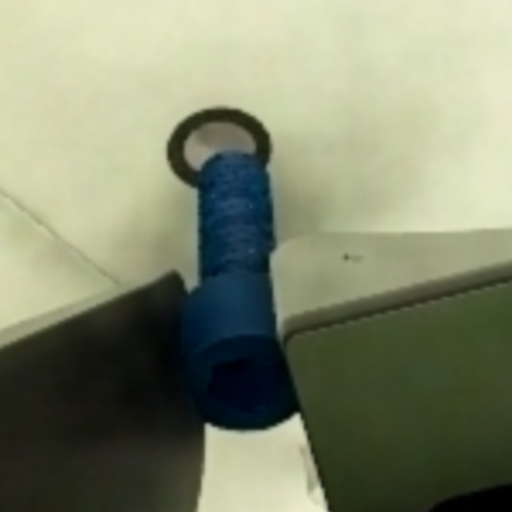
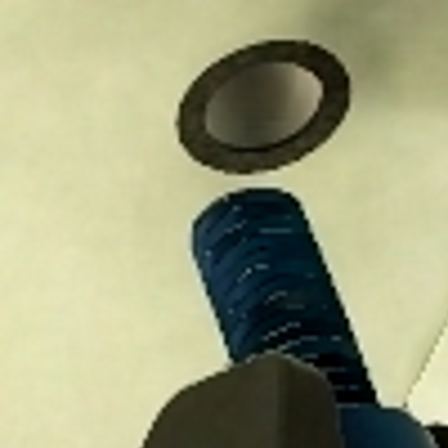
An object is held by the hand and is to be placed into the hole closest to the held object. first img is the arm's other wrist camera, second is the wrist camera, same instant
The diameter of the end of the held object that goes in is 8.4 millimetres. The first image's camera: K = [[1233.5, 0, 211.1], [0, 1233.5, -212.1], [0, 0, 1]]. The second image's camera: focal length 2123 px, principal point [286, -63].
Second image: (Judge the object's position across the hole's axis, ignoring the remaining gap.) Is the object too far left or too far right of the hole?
left

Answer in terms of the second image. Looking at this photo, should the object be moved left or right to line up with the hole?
It should be moved right.

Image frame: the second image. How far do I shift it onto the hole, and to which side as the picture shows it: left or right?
4 mm to the right
